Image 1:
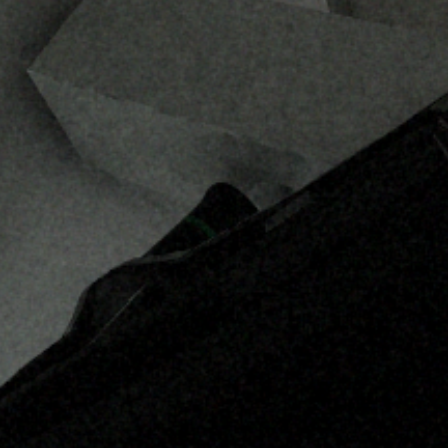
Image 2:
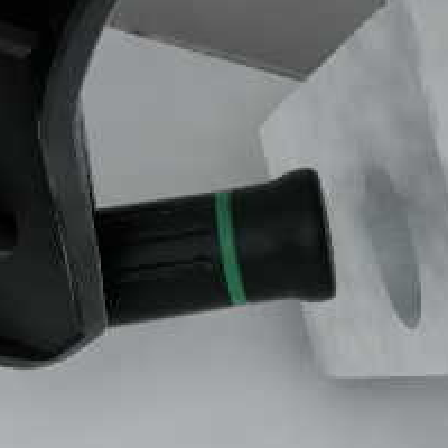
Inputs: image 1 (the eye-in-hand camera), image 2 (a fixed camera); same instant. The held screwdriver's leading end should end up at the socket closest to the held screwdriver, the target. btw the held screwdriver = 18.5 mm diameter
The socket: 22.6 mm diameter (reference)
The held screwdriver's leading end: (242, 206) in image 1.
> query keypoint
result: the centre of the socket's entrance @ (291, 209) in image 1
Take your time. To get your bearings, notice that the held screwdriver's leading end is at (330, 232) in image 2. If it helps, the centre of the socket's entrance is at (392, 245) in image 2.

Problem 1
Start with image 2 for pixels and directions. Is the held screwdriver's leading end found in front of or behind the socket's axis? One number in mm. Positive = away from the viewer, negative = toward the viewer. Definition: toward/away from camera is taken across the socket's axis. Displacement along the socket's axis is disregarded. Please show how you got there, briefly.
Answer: Image 2: leading end at (330, 232), socket at (392, 245)
Image 1: leading end at (242, 206), socket at (291, 209)
Let g be the gap along the axis, d the offset away from image 2's camera, and s the offset downward in image 2
s ≈ -3.7 mm
In image 2 it looks 7.8 mm out along the axis: 0.97 g + 0.23 d = 7.8
In image 1 it looks -11.1 mm across the axis (right is positive): -0.93 d + 0.38 s = -11.1
Solving: g = 5.6 mm, d = 10.4 mm
So: 10.4
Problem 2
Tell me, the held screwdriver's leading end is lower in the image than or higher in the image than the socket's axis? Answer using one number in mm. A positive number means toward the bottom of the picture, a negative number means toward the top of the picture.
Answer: -3.7
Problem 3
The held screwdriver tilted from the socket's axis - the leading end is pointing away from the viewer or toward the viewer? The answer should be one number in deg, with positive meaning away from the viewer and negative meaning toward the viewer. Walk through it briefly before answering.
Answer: If it were straight, the held screwdriver would be seen about 79° from end-on
It's seen about 92° from end-on
Its tail end leans 92 - 79 = 13° away from the viewer, so its leading end points toward the viewer
So: -13
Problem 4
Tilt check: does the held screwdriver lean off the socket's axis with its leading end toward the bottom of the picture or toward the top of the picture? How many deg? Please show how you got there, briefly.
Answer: Leading end at (330, 232)
30 mm back along its center line: (114, 266)
If it were straight, that would be at (115, 283)
The difference has a component of 17.4 px toward the top of the picture
At about 7.39 px/mm, that's 17.4 / 7.39 = 2.4 mm
Its tail end leans asin(2.4 / 30) = 5° that way, so its leading end points toward the bottom of the picture
So: 5° down
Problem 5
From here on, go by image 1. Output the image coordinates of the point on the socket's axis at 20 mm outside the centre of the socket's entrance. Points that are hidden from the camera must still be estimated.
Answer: (253, 274)
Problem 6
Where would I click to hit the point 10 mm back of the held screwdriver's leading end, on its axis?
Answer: (215, 232)
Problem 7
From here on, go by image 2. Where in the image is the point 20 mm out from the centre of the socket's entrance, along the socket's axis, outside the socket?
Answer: (245, 281)
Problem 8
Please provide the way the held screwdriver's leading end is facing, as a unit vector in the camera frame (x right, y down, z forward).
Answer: [0.99, -0.15, -0.07]
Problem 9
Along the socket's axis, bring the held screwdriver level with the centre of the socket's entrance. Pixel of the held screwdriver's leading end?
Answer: (368, 223)
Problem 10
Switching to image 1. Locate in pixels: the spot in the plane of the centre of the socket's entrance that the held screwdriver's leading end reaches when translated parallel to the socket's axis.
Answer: (252, 189)
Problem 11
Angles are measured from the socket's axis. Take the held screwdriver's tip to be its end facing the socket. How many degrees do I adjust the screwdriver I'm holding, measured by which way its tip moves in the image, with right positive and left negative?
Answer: -14°
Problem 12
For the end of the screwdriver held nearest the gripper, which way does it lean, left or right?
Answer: left
